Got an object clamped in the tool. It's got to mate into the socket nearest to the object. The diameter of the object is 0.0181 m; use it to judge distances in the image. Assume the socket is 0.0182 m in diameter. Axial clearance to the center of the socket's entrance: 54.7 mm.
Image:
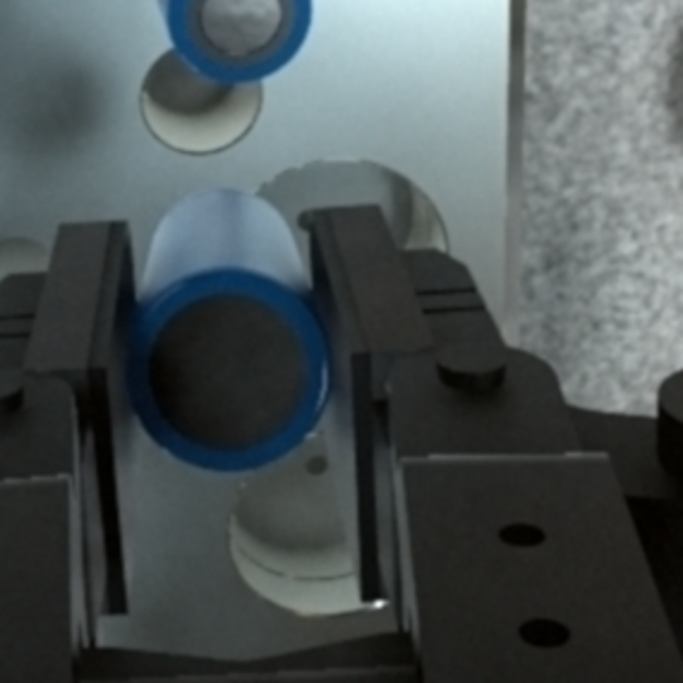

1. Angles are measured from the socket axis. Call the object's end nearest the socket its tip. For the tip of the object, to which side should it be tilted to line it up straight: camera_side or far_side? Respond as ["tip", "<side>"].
["tip", "camera_side"]
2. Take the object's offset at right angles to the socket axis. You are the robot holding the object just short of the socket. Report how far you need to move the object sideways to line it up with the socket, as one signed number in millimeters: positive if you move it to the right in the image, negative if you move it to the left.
+5 mm
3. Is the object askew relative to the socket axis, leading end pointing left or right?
right
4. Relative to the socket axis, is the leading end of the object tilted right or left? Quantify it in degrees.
right, 2 degrees
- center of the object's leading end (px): [223, 259]
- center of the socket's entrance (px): [201, 97]
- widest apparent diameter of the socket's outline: 119 px
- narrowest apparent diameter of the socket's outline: 109 px
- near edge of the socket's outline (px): [182, 45]
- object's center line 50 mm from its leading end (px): [226, 340]
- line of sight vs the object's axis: 9 degrees
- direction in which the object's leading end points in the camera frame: [0.05, -0.08, 1.00]
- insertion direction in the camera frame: [-0.11, -0.38, 0.92]
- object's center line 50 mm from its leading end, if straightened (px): [302, 492]
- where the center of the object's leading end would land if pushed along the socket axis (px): [168, 100]
